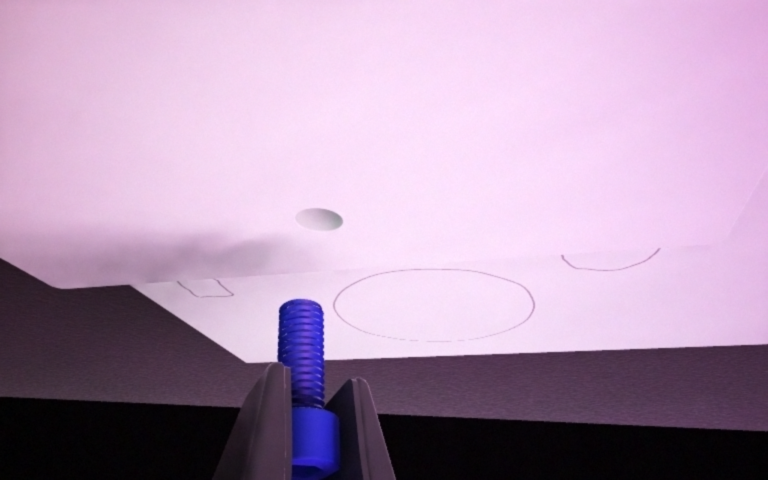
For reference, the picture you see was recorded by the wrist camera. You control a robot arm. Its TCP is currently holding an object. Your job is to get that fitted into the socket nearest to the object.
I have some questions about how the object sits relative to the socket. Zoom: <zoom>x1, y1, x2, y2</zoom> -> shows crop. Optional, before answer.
<zoom>90, 70, 500, 480</zoom>
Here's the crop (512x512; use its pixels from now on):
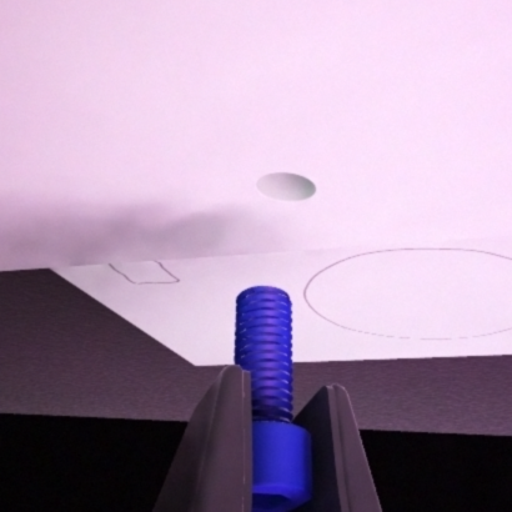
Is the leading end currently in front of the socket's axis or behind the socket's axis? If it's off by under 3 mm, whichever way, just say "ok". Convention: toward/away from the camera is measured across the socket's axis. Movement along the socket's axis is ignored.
ok
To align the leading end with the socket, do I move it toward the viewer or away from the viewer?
toward
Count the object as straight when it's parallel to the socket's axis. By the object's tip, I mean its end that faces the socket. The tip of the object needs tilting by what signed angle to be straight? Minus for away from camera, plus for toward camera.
+9°
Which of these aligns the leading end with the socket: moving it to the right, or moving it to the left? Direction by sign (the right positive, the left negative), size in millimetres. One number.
1.6
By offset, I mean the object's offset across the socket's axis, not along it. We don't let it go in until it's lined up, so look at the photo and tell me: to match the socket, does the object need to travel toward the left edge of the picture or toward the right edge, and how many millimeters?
Toward the right edge, 1.6 mm
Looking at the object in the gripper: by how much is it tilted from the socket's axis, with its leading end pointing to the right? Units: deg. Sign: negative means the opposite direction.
-4
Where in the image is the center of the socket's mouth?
(286, 188)
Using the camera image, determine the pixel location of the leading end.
(264, 299)
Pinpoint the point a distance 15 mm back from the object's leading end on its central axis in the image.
(262, 400)
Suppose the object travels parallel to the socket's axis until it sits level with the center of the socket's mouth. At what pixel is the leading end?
(274, 194)
